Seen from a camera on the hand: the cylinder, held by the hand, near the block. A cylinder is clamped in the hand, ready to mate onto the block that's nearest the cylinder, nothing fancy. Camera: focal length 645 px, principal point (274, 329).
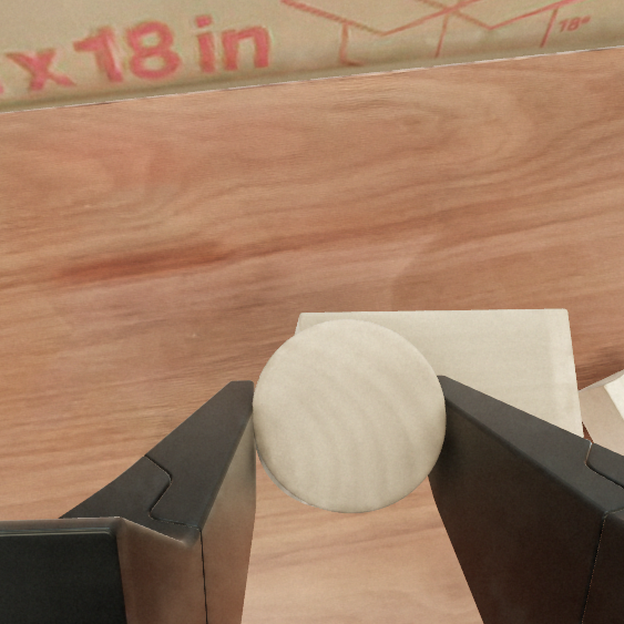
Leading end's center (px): (329, 431)
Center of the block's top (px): (440, 374)
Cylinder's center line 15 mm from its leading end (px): (338, 424)
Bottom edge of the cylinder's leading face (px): (330, 509)
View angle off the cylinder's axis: 7.2°
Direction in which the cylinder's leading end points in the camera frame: [-0.02, 0.23, 0.97]
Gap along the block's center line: 14.5 mm
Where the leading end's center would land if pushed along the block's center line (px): (322, 435)
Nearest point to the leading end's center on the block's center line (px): (460, 363)
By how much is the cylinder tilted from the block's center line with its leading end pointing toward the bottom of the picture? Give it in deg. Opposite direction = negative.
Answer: 0.5
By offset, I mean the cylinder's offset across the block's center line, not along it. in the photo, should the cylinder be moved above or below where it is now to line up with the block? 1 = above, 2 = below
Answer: 1
